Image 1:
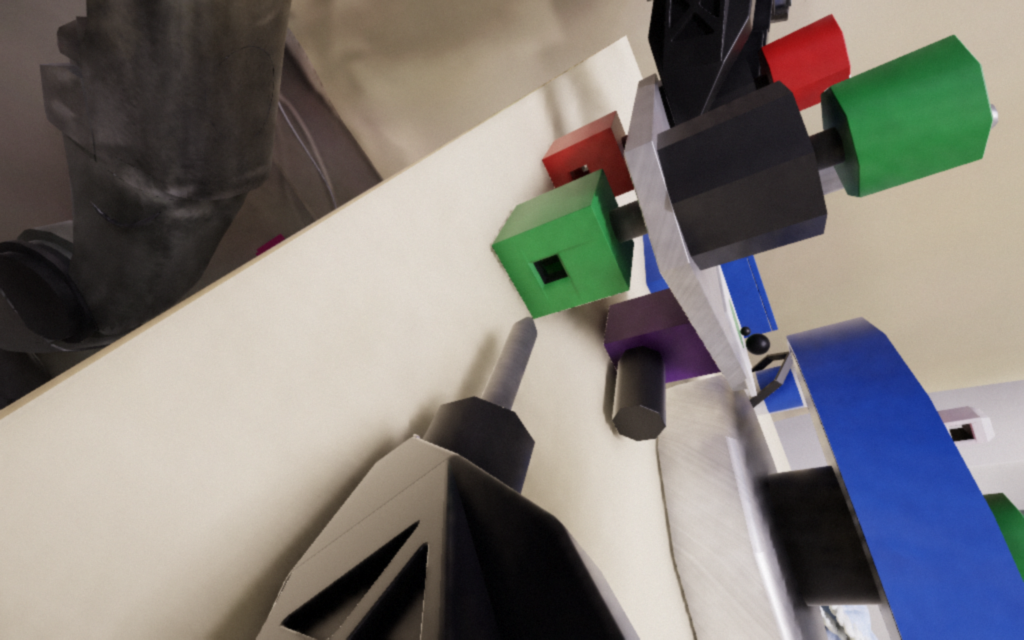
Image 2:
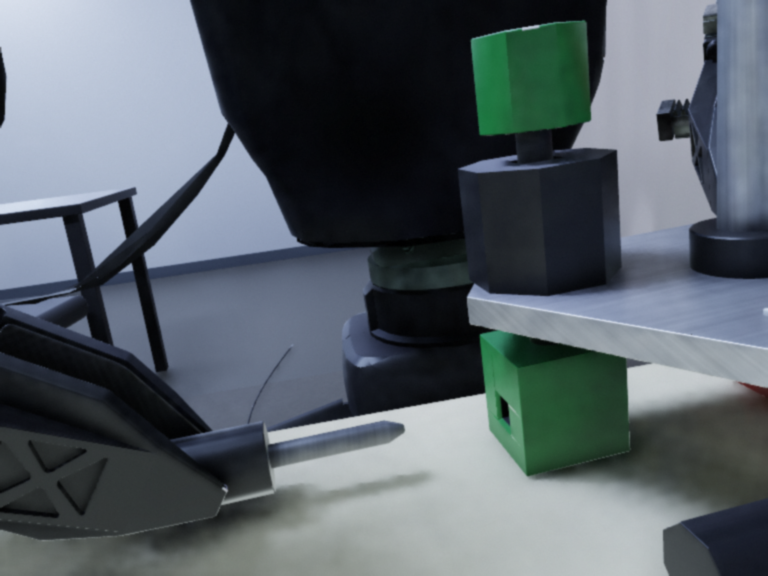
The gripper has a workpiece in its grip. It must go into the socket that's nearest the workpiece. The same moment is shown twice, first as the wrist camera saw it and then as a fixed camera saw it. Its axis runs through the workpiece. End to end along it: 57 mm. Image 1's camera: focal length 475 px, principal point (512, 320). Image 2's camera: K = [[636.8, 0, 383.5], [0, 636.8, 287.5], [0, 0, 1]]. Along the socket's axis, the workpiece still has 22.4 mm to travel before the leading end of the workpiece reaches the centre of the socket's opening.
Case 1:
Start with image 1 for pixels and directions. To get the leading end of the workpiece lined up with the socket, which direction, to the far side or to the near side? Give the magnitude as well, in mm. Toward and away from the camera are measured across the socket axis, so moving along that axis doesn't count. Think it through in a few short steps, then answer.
Image 1: leading end at (528, 320), socket at (549, 270)
Image 2: leading end at (404, 428), socket at (504, 412)
Let g be the gap along the axis, d the offset away from image 1's camera, and s the offset to the right in image 1
s ≈ -0.3 mm
In image 1 it looks 10.2 mm out along the axis: 0.51 g + 0.86 d = 10.2
In image 2 it looks 21.7 mm out along the axis: 0.96 g - 0.08 d - 0.28 s = 21.7
Solving: g = 22.4 mm, d = -1.4 mm
=> Far side, 1.4 mm
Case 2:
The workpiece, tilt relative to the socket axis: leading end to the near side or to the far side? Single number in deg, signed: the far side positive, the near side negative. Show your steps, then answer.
If it were straight, the workpiece would be seen about 37° from end-on
It's seen about 37° from end-on
Its rear end leans 37 - 37 = 0°
=> 0
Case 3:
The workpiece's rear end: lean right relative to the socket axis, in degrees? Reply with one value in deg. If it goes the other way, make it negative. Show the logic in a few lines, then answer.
Leading end at (528, 320)
30 mm back along its center line: (482, 438)
If it were straight, that would be at (481, 439)
The difference has a component of 0.2 px left
At about 7.09 px/mm, that's 0.2 / 7.09 = 0.0 mm
Its rear end leans asin(0.0 / 30) = 0° that way
=> 0
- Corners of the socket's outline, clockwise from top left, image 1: (531, 264), (556, 255), (568, 277), (544, 286)
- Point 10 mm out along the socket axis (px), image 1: (541, 293)
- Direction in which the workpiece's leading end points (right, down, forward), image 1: [0.25, -0.55, 0.80]
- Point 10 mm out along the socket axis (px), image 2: (461, 421)
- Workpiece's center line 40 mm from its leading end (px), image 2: (218, 467)
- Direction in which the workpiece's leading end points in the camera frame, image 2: [0.97, -0.17, 0.14]
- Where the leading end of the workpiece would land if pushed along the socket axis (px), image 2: (501, 406)
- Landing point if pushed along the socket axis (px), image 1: (550, 265)
